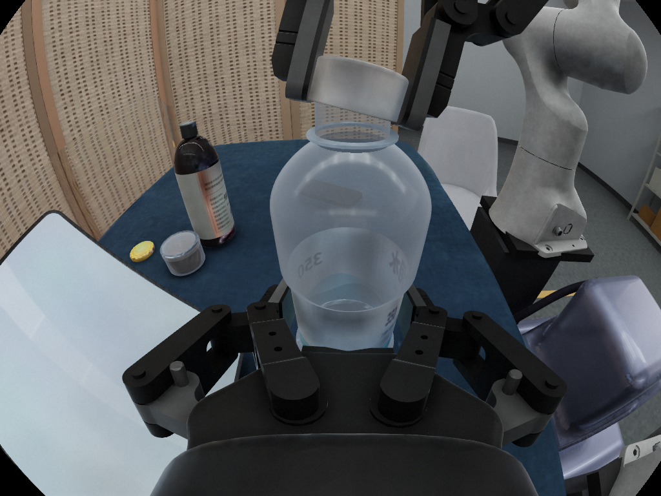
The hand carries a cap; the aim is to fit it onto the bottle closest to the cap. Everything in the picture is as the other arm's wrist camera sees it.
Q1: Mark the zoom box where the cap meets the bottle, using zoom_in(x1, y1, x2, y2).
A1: zoom_in(260, 0, 460, 200)
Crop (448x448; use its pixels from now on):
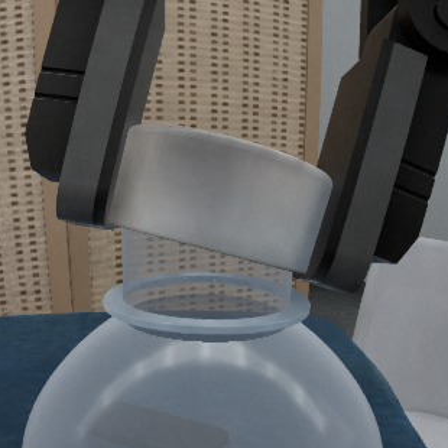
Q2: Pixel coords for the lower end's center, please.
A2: x=206, y=244
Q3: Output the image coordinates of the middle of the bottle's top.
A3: x=206, y=294
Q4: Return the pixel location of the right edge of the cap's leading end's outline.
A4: x=304, y=273
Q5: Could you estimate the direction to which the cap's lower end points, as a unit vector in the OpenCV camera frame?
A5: [-0.23, 0.82, 0.53]
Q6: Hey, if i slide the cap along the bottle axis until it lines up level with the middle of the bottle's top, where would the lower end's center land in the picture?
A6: x=205, y=294
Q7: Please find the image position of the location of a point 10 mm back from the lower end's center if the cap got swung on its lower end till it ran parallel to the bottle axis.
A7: x=207, y=178
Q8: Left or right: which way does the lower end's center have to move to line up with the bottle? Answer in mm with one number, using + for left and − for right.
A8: 0
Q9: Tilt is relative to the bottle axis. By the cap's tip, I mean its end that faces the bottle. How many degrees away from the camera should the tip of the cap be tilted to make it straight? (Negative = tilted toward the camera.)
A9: 8°
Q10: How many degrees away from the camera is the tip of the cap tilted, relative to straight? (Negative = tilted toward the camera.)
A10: -8°
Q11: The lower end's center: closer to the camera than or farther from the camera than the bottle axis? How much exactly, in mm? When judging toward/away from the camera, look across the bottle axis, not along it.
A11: 0 mm
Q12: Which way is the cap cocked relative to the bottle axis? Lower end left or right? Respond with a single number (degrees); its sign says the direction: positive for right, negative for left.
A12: -14
